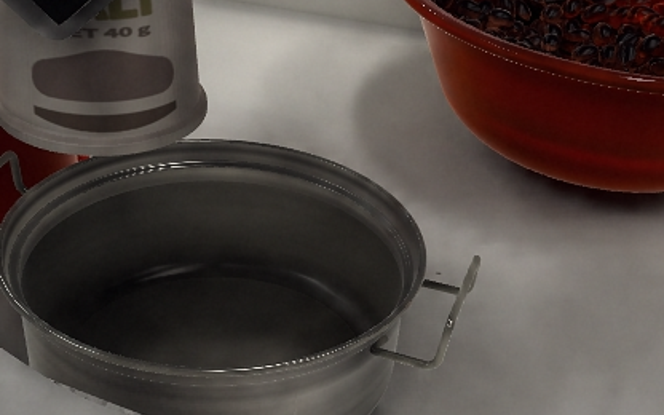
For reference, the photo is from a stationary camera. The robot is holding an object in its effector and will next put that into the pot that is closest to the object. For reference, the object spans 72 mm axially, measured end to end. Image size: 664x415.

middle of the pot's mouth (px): (218, 239)
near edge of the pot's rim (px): (230, 366)
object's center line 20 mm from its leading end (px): (97, 24)
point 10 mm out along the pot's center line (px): (218, 203)
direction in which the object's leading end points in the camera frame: [-0.13, 0.81, 0.57]
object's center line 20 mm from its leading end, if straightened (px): (98, 24)
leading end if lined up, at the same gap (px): (218, 134)
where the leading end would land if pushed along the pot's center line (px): (109, 212)
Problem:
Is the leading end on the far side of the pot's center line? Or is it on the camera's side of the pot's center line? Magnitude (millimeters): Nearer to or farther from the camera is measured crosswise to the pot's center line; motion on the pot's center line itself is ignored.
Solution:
far side, 12.5 mm
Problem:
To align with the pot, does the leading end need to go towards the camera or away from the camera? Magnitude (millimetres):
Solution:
towards, 12.5 mm
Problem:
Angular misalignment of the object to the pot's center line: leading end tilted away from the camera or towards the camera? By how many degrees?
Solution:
0 deg
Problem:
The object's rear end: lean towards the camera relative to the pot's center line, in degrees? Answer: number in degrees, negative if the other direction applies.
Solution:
0
